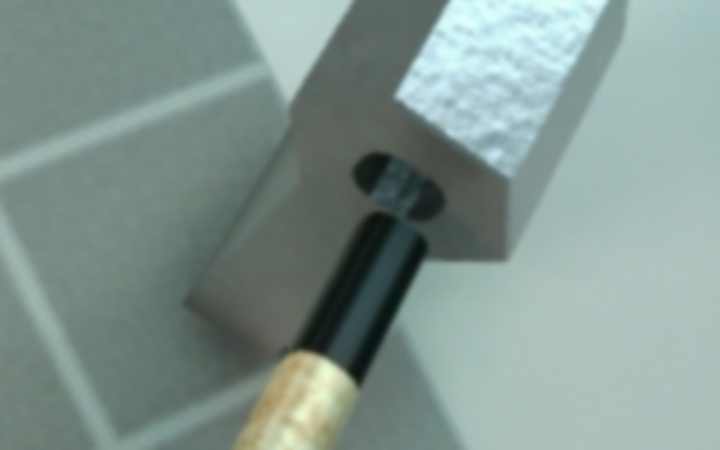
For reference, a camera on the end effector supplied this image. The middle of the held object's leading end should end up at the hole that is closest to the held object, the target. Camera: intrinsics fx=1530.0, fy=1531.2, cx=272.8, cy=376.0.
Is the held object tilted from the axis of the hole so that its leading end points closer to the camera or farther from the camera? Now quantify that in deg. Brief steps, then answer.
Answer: Leading end at (393, 236)
10 mm back along its center line: (354, 310)
If it were straight, that would be at (348, 317)
The difference has a component of 8.1 px closer to the camera
At about 4.58 px/mm, that's 8.1 / 4.58 = 1.8 mm
Its rear end leans asin(1.8 / 10) = 10° that way, so its leading end points farther from the camera
Final answer: Farther, 10°
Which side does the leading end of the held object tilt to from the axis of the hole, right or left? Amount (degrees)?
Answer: Left, 1°
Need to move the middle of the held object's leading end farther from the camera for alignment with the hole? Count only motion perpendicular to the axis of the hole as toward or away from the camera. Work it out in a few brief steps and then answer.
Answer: Leading end at (393, 236), hole at (398, 187)
Gap along the axis ≈ 6.0 mm
Pushed straight in, it lands at (419, 189)
Its miss has a component of 8.4 px closer to the camera
Scale that way ≈ 5.18 px/mm
Offset = 8.4 / 5.18 = 1.6 mm
Final answer: Yes
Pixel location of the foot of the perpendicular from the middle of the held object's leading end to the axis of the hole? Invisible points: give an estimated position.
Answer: (372, 234)
